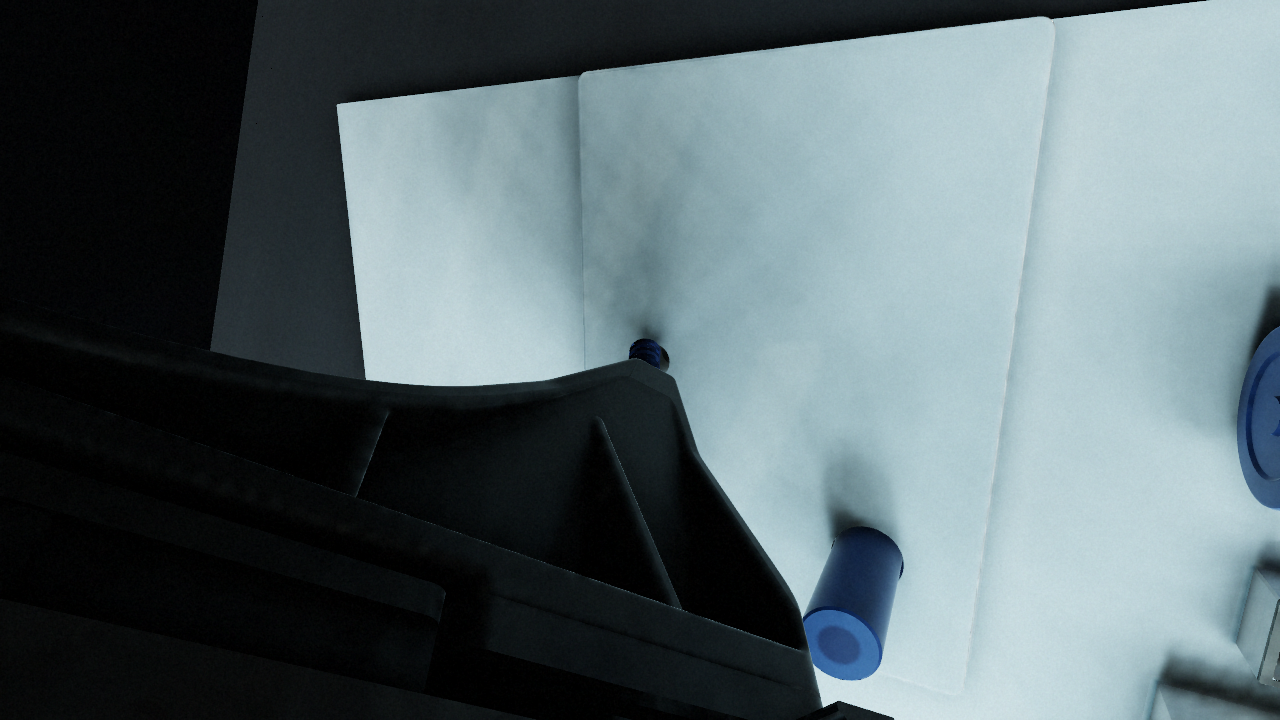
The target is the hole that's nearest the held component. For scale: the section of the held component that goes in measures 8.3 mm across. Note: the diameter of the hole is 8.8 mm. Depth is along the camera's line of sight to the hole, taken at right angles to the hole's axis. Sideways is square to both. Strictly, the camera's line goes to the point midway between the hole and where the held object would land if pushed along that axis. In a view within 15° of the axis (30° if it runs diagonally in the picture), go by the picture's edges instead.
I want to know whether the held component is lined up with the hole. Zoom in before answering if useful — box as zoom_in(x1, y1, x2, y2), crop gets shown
zoom_in(610, 280, 720, 390)
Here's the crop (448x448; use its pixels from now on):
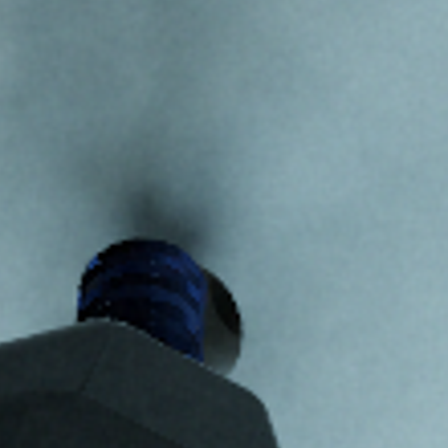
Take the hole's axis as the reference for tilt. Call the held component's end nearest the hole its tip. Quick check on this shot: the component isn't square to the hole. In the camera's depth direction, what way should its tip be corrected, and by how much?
Toward the camera, 11°
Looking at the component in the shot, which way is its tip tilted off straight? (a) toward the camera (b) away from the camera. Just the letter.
b
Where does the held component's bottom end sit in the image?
(142, 287)
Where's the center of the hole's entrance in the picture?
(179, 327)
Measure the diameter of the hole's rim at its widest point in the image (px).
135 px
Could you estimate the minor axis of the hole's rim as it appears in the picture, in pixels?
117 px
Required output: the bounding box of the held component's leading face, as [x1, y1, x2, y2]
[79, 235, 206, 338]
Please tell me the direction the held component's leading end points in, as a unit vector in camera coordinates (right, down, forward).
[0.05, -0.60, 0.80]
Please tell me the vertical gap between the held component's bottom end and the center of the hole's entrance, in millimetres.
4.2 mm
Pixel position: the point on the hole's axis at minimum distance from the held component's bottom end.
(150, 341)
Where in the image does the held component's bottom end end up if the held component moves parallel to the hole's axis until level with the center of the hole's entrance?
(171, 275)
